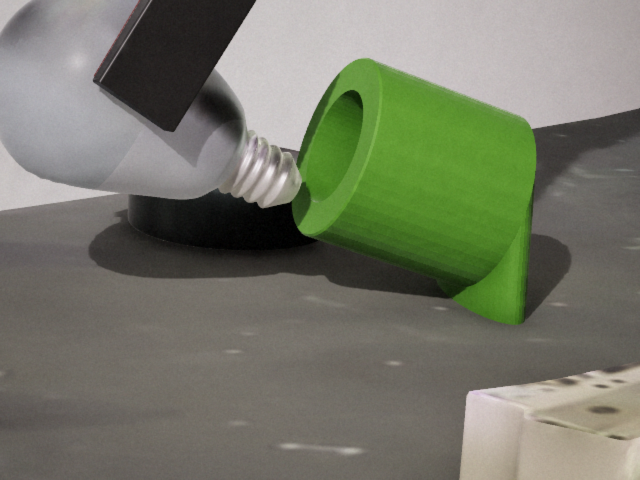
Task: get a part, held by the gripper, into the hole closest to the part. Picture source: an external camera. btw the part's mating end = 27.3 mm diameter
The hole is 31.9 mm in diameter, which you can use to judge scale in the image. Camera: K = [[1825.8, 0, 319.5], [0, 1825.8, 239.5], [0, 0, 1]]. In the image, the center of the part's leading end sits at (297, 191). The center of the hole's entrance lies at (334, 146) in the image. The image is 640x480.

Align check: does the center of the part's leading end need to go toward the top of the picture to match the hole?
Yes
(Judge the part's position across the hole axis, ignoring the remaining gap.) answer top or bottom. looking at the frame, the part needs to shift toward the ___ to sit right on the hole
top
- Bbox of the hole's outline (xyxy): [306, 90, 363, 202]
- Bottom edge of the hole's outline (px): (314, 202)
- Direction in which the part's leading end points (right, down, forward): [0.83, 0.42, 0.36]
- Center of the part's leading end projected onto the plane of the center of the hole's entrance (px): (317, 198)
